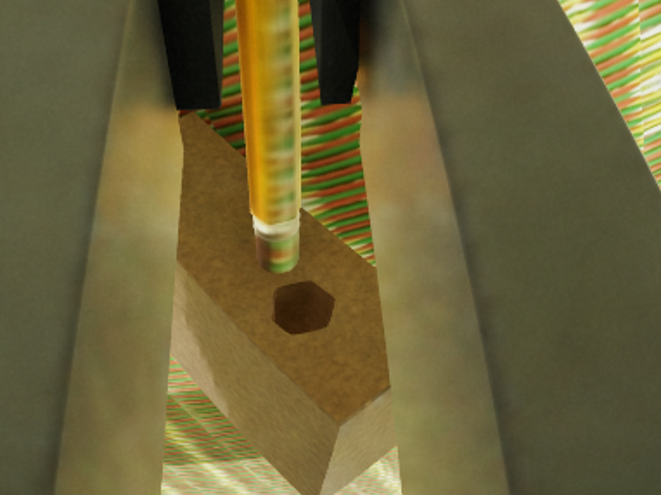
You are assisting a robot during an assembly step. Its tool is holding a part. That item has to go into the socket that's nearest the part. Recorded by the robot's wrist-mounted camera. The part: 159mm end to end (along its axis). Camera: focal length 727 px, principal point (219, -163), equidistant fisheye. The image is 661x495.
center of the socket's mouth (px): (301, 307)
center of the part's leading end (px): (278, 261)
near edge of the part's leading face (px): (276, 276)
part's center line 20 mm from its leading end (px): (275, 181)
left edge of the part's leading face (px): (257, 260)
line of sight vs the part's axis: 37.5°
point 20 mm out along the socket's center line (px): (307, 247)
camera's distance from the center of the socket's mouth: 14.9 cm
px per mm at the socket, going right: 5.2
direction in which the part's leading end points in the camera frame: [0.07, 0.94, 0.32]
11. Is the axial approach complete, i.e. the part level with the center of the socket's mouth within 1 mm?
no
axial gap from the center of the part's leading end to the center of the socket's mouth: 23.3 mm
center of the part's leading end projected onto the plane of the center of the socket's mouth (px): (273, 330)
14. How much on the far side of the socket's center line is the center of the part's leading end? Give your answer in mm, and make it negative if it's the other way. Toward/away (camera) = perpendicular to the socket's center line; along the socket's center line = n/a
-5.8
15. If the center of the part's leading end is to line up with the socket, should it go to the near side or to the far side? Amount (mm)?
5.8 mm to the far side
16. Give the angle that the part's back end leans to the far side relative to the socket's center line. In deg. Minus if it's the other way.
+0.9
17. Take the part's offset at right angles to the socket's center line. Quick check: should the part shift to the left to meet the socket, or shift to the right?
It should shift to the right.
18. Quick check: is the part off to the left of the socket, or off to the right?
It's off to the left.
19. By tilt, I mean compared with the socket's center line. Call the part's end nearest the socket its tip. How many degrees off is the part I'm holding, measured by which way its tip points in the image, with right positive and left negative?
3.4°
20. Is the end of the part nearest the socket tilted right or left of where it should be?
right
